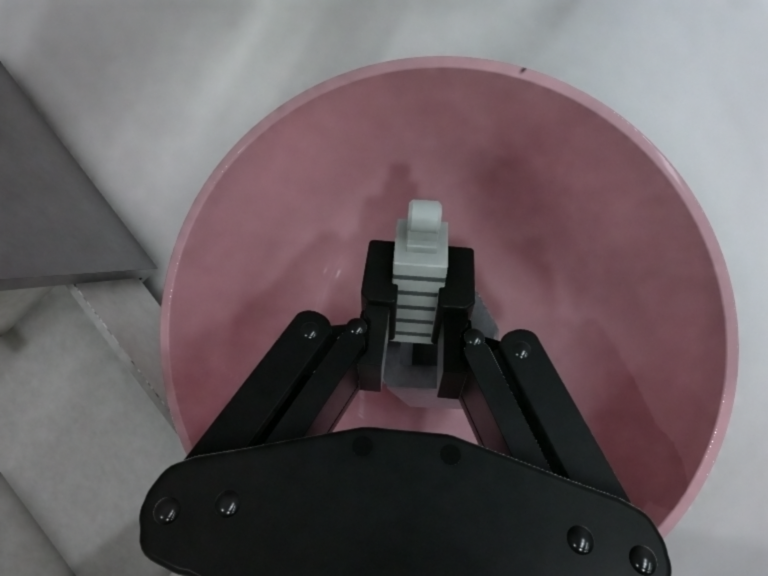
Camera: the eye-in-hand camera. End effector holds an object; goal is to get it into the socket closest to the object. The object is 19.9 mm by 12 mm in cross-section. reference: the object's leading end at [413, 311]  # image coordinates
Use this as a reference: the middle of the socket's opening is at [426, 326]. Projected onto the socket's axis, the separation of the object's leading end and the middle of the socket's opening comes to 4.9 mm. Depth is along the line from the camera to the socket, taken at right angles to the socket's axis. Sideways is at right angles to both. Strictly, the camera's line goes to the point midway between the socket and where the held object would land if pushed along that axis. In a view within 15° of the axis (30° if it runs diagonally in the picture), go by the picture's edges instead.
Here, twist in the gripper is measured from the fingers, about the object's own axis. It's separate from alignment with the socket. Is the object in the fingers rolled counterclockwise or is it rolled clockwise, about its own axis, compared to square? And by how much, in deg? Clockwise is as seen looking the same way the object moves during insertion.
Counterclockwise, 1°
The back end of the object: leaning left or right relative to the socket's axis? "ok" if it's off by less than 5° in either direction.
Right
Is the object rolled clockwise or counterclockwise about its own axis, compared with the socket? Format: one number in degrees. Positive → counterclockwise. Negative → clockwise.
+1
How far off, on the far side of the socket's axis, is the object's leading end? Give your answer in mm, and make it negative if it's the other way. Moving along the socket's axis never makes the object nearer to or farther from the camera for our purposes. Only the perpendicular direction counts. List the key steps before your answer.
Leading end at [413, 311], socket at [426, 326]
Gap along the axis ≈ 4.9 mm
Pushed straight in, it lands at [416, 316]
Its miss has a component of 13.6 px away from the camera
Scale that way ≈ 3.48 px/mm
Offset = 13.6 / 3.48 = 3.9 mm
Answer: +3.9
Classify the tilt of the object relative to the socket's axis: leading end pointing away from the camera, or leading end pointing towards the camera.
Towards
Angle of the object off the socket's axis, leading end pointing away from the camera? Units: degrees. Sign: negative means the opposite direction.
-14
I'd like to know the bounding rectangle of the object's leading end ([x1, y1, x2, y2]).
[389, 280, 436, 344]
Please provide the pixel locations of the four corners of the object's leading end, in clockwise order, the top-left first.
[394, 280], [436, 283], [435, 344], [389, 341]
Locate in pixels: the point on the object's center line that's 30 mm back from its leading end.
[422, 235]
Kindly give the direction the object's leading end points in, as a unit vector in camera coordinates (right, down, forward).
[-0.02, 0.61, 0.80]
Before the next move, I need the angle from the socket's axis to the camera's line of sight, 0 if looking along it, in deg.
16°
